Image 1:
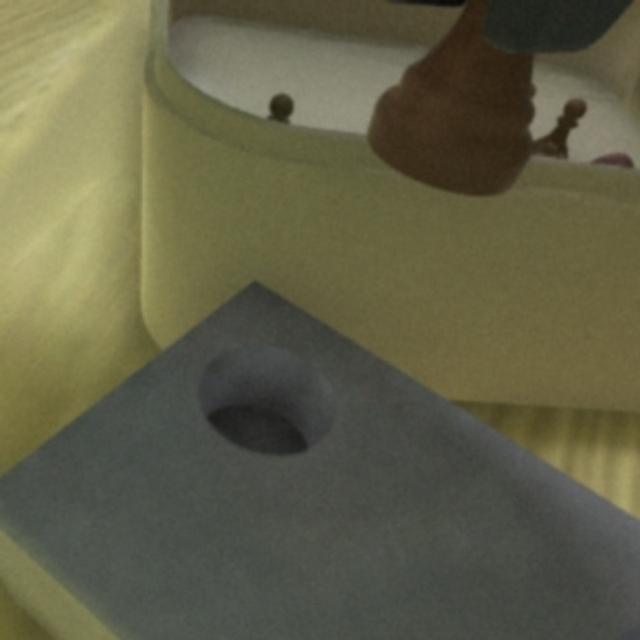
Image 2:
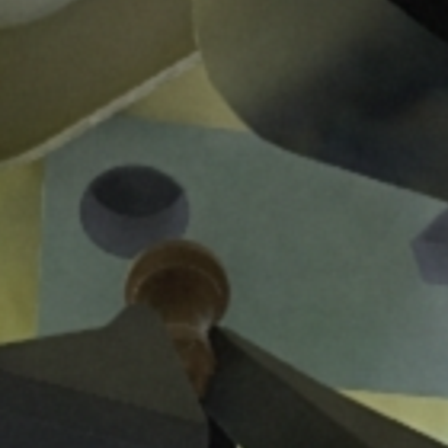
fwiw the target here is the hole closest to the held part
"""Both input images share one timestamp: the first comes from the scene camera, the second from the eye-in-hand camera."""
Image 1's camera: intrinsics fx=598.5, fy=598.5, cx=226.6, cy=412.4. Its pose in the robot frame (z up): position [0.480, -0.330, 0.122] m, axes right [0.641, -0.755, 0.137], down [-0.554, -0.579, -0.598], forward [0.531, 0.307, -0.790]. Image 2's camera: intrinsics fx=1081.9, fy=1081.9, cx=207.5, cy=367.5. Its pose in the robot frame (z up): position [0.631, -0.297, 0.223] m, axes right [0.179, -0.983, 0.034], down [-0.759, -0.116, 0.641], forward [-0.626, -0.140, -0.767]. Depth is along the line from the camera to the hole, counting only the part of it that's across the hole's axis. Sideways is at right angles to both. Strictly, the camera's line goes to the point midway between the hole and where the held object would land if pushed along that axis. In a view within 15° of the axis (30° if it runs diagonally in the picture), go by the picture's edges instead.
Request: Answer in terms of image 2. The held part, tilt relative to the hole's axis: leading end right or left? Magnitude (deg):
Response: Right, 1 degree
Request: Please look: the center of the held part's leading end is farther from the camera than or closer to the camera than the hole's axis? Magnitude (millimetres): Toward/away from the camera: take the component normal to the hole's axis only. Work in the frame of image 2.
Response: Closer, 9.3 mm
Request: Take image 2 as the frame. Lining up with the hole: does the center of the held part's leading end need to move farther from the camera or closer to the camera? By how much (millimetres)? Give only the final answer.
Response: Farther, 9.3 mm
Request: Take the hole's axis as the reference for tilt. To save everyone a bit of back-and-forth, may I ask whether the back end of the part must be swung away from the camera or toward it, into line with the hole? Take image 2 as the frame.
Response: Away
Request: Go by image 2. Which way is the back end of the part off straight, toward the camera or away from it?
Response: Toward the camera, by 8°.
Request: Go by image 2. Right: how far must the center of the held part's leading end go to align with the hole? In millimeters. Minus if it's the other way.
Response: -7.0
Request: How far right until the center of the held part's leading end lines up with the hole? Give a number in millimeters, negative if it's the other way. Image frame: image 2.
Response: -7.0
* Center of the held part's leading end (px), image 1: (437, 160)
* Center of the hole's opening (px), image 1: (267, 396)
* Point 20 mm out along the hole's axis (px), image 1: (301, 287)
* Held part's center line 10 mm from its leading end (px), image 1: (487, 49)
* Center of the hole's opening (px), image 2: (134, 213)
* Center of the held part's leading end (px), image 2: (177, 284)
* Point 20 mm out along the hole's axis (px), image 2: (132, 278)
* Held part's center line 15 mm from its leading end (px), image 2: (177, 336)
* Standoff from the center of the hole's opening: 34.6 mm
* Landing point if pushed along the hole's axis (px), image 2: (174, 168)
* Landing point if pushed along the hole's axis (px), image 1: (339, 380)
